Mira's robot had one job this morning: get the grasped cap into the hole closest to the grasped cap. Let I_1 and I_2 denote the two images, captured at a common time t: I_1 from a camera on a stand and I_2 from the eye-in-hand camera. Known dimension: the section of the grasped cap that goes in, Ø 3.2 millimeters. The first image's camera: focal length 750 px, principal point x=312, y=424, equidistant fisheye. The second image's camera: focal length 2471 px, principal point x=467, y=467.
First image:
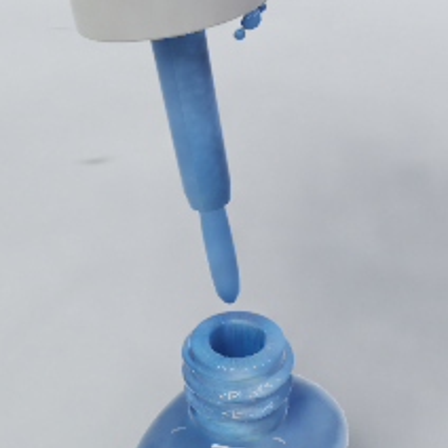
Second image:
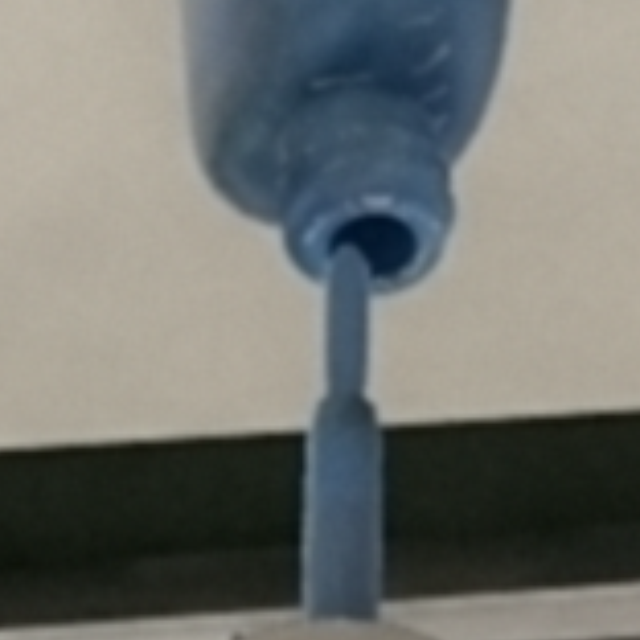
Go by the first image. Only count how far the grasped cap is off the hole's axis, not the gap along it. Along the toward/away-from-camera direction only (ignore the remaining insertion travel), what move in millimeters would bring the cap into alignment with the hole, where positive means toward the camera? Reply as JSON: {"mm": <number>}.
{"mm": 3.2}
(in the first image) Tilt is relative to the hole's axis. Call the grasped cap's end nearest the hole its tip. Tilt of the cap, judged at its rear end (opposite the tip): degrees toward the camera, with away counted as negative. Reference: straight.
4°
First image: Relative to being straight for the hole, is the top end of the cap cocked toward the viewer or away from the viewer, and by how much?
Toward the viewer, 4°
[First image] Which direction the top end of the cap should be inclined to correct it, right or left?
It should be inclined to the right.
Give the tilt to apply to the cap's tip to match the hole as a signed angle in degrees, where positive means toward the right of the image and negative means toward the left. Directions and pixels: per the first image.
-8°
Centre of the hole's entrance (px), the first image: x=237, y=338
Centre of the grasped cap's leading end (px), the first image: x=230, y=299
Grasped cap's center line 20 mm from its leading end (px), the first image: x=198, y=144
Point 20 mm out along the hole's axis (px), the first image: x=236, y=176
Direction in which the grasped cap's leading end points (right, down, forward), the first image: [0.08, 0.63, 0.78]
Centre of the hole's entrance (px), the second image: x=372, y=247
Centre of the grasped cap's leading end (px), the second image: x=348, y=251
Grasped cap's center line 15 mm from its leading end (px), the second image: x=345, y=429
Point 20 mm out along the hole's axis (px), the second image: x=400, y=458
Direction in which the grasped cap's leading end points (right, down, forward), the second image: [-0.01, -0.83, 0.55]
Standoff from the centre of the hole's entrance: 0.29 cm
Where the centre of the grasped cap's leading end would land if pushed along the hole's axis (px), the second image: x=344, y=222
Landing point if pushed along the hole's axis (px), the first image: x=230, y=320
